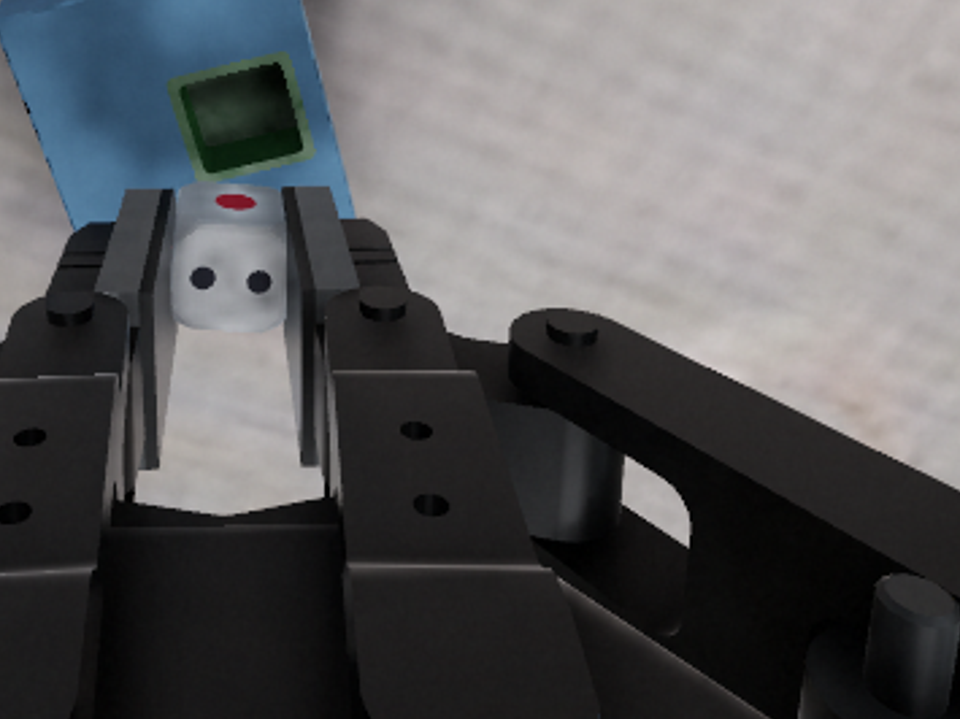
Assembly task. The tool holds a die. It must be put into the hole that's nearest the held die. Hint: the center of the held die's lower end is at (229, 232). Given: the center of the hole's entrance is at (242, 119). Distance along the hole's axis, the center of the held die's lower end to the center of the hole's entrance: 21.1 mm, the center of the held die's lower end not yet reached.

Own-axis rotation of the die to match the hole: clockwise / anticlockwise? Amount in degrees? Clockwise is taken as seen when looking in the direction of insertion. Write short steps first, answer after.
Across its leading end, its midline runs from (174, 228) to (284, 236)
Matched to the hole, that would run from (176, 246) to (282, 219)
So it's rolled about 20° clockwise
So: 20° anticlockwise

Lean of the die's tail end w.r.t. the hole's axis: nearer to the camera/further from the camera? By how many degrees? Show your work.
If it were straight, the die would be seen about 34° from end-on
It's seen about 24° from end-on
Its tail end leans 34 - 24 = 10° nearer to the camera, so its leading end points further from the camera
So: 10° nearer

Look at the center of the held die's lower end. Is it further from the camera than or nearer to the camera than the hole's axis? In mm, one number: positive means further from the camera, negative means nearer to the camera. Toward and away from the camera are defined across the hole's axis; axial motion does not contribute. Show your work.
Leading end at (229, 232), hole at (242, 119)
Gap along the axis ≈ 21.1 mm
Pushed straight in, it lands at (227, 160)
Its miss has a component of 40.5 px further from the camera
Scale that way ≈ 5.35 px/mm
Offset = 40.5 / 5.35 = 7.6 mm
So: 7.6

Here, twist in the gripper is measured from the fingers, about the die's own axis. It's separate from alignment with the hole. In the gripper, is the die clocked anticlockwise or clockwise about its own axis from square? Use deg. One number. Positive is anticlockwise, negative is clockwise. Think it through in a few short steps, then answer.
Across its leading end, its midline runs from (174, 228) to (284, 236)
Square in the fingers, that would run from (174, 234) to (284, 231)
So it's rolled about 6° clockwise
So: -6

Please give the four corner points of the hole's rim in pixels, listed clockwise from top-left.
(177, 86), (280, 61), (305, 151), (205, 175)

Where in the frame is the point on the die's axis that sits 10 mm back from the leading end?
(230, 262)

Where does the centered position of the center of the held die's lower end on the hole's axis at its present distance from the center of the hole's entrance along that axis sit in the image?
(245, 188)
